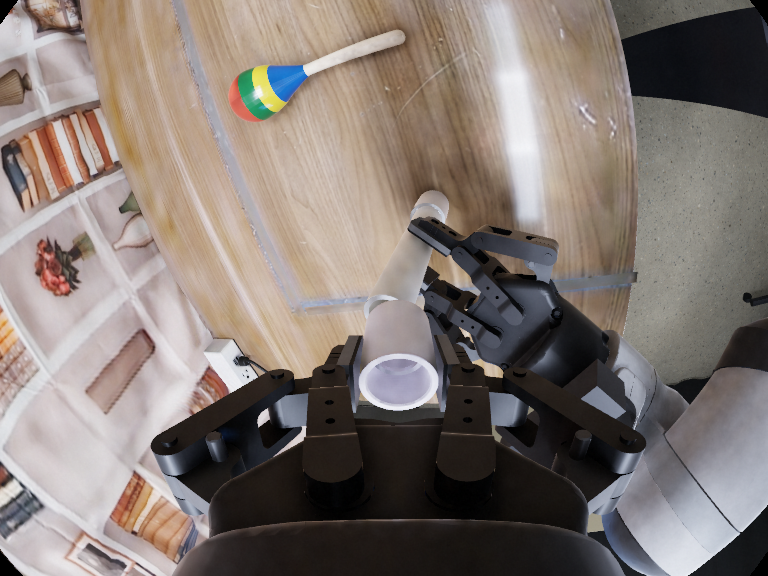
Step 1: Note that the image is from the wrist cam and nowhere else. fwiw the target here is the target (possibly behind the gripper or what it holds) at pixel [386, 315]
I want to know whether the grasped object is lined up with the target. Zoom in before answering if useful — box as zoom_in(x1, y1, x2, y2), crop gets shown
zoom_in(350, 260, 490, 400)
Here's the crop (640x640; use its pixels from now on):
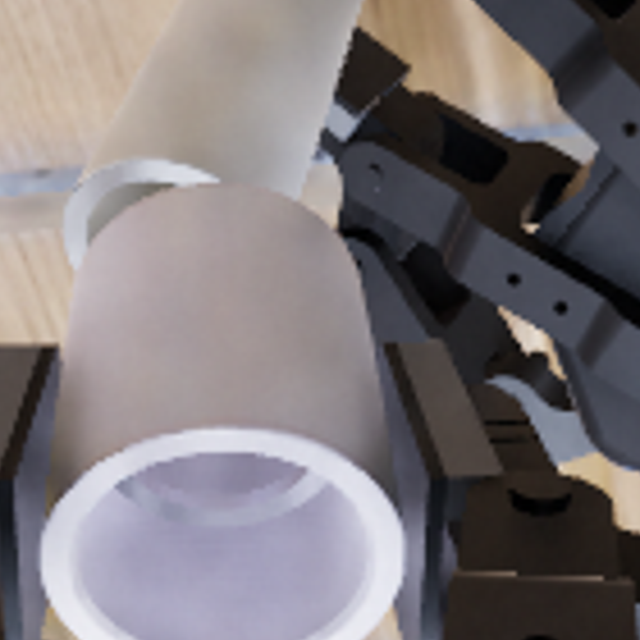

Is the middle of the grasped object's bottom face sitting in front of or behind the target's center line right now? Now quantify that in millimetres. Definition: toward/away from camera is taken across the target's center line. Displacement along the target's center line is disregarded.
3.1 mm in front

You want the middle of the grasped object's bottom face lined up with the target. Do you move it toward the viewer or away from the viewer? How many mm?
3.1 mm away

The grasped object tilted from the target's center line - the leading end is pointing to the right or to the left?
Left

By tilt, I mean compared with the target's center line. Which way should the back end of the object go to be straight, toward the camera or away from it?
Away from the camera, by 12°.

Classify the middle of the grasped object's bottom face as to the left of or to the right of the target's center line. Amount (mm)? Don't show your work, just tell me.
8.3 mm right

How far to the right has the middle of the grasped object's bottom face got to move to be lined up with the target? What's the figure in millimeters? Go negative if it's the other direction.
-8.3

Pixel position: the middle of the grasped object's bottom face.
(217, 307)

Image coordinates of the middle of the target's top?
(165, 251)

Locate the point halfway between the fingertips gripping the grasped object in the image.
(219, 448)

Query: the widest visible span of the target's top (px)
219

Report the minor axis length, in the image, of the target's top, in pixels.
163

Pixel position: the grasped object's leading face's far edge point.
(176, 417)

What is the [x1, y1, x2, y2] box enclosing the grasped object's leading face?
[71, 179, 361, 421]

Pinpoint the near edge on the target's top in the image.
(195, 170)

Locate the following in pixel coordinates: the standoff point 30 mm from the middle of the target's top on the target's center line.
(90, 421)

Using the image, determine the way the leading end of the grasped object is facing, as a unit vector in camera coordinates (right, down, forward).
[0.02, -0.45, 0.89]

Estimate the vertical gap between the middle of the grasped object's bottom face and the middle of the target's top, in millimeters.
9.1

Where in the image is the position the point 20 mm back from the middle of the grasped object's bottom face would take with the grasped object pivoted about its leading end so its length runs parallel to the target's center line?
(171, 426)

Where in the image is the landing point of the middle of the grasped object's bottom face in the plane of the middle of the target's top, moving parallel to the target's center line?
(235, 259)
